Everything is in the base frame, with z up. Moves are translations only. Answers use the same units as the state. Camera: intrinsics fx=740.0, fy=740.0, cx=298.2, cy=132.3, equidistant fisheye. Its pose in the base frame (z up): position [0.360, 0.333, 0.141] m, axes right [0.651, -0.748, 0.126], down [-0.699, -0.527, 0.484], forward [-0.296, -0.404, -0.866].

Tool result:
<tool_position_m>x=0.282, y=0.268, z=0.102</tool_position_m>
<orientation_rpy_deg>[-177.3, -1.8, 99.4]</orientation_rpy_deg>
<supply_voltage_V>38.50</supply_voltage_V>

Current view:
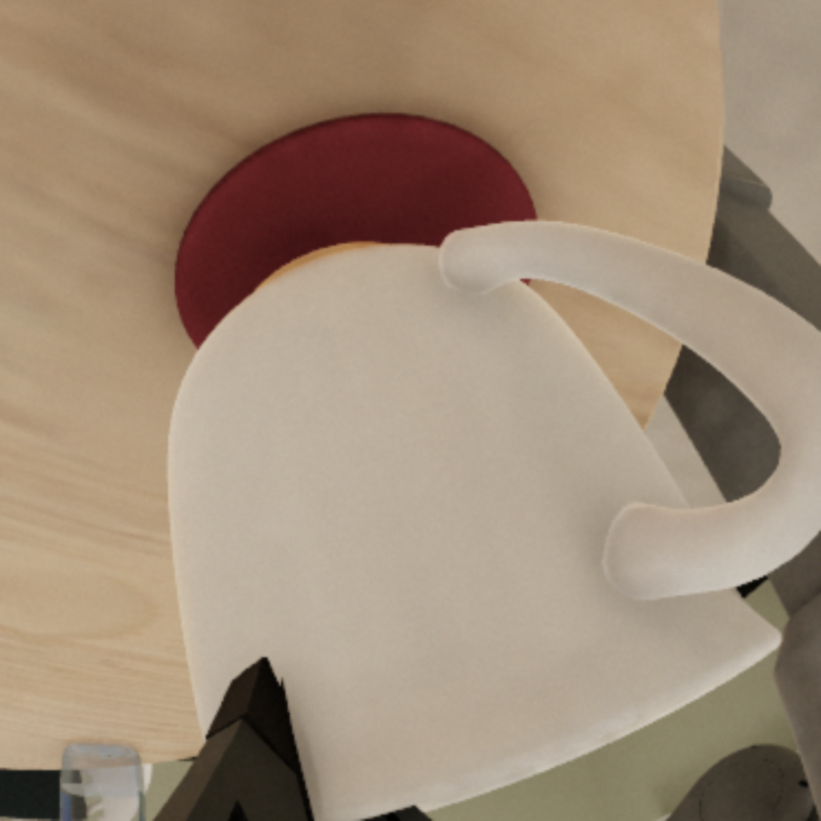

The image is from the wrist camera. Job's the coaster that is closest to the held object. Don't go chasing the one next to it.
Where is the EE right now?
x=0.282, y=0.268, z=0.102

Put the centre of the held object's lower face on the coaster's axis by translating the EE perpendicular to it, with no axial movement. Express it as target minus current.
x=0.002, y=-0.011, z=0.000

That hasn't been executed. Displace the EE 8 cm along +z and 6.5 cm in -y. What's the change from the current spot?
x=0.000, y=-0.065, z=0.080
